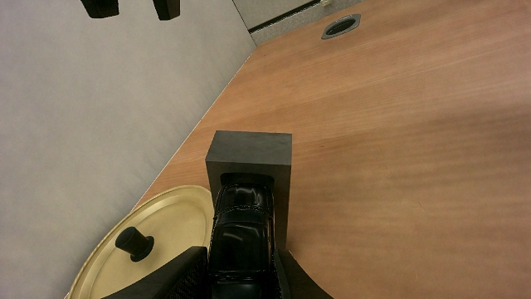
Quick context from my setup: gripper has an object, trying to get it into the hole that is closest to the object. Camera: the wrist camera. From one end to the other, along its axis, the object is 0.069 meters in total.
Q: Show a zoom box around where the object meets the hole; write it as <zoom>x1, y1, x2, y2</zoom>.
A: <zoom>130, 79, 350, 299</zoom>
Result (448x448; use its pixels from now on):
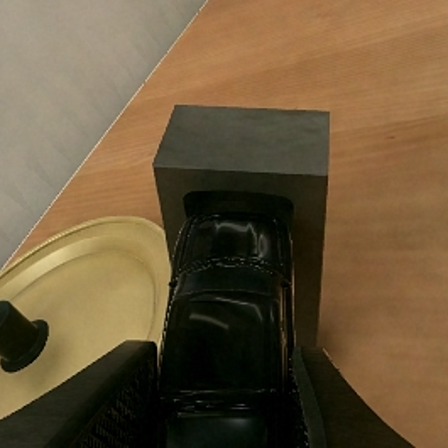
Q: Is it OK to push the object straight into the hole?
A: No. Tilt the object's tail end 6° left and 5° to the near side, pivoting on its leading end. Then push it straight in.
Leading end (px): [236, 216]
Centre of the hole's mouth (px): [238, 210]
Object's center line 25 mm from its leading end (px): [231, 305]
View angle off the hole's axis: 45°
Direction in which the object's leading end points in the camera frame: [0.00, -0.70, 0.71]
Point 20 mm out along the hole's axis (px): [227, 271]
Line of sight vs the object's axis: 52°
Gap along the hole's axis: 2.8 mm
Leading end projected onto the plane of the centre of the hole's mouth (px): [237, 209]
